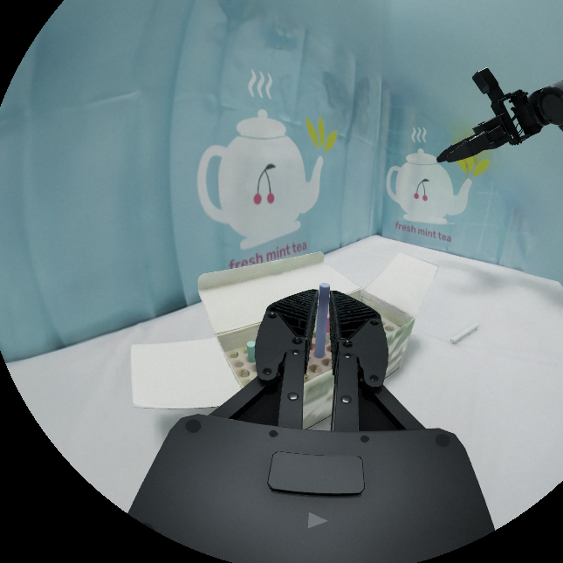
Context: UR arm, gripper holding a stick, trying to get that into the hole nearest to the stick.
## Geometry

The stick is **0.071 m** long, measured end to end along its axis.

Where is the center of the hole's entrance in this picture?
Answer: [321, 354]
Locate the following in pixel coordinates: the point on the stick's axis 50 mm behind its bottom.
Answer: [323, 308]
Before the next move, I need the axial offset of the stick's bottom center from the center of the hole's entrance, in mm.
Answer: 2.0 mm
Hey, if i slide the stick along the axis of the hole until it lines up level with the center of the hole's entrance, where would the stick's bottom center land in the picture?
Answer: [319, 356]
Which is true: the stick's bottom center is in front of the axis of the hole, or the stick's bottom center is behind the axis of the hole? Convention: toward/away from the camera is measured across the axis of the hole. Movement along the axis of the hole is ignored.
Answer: In front
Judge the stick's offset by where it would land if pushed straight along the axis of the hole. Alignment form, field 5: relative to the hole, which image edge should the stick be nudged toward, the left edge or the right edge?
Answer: Right edge
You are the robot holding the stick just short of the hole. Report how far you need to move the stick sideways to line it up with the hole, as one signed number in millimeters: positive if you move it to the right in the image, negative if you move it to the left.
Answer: +1.8 mm
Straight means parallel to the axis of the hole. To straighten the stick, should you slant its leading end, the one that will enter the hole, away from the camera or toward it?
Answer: away
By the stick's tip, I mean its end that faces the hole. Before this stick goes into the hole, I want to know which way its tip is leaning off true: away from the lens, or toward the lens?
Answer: Toward the lens
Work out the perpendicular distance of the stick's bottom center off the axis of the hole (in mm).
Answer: 3.2 mm
